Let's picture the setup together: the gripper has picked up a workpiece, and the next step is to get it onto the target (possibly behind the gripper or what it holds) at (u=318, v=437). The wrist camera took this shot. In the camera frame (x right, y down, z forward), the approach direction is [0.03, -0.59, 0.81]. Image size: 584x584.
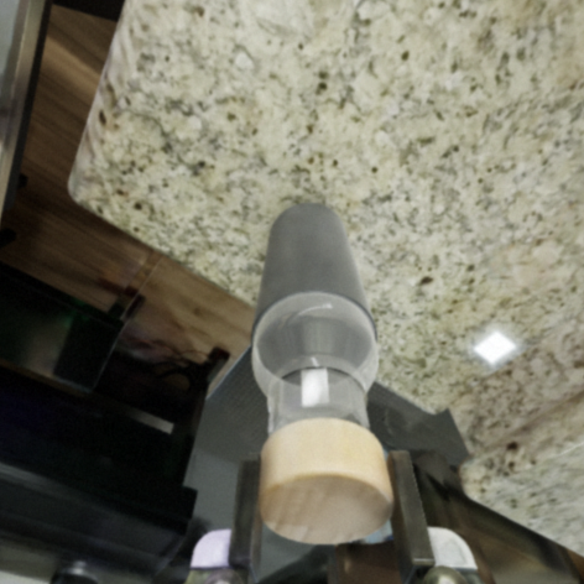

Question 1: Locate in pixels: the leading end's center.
(321, 457)

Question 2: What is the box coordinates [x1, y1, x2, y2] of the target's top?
[268, 403, 369, 467]

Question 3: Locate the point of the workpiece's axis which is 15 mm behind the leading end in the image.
(323, 492)

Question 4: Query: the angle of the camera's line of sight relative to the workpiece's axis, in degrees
54

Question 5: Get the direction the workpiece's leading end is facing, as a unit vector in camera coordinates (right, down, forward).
[0.02, -0.58, 0.81]

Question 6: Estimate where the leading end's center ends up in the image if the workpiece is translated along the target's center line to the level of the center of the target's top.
(320, 441)

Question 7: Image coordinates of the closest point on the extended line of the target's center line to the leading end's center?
(319, 454)

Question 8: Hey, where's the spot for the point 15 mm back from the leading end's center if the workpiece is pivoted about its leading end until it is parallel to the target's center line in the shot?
(323, 492)

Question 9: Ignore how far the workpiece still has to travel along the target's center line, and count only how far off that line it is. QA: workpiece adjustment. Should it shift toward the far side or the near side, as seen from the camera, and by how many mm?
Near side, 2.6 mm
